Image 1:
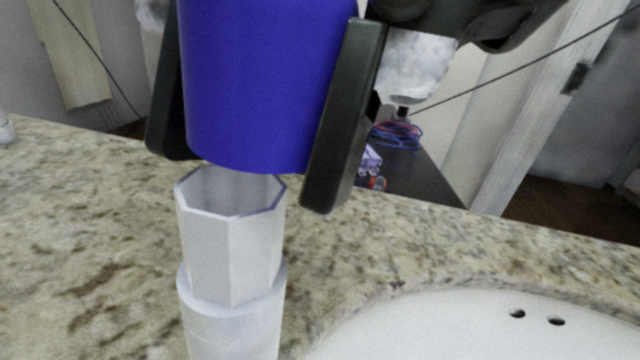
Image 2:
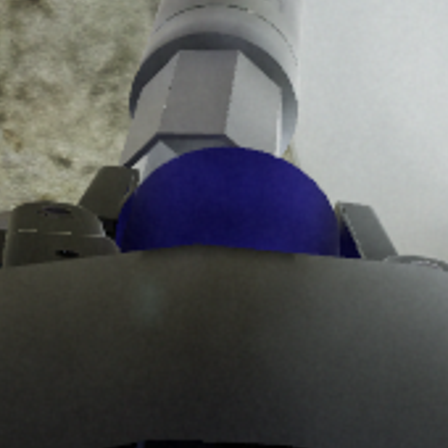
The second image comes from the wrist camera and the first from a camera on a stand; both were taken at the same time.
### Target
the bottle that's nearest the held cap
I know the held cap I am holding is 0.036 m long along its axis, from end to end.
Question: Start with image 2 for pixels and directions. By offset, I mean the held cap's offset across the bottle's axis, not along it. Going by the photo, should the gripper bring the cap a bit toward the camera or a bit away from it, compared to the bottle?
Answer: A bit away from the camera, 3.7 mm.
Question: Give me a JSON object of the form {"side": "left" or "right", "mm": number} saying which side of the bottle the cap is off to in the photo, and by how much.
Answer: {"side": "right", "mm": 7.1}
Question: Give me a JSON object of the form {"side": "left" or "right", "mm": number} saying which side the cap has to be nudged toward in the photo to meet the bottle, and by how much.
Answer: {"side": "left", "mm": 7.1}
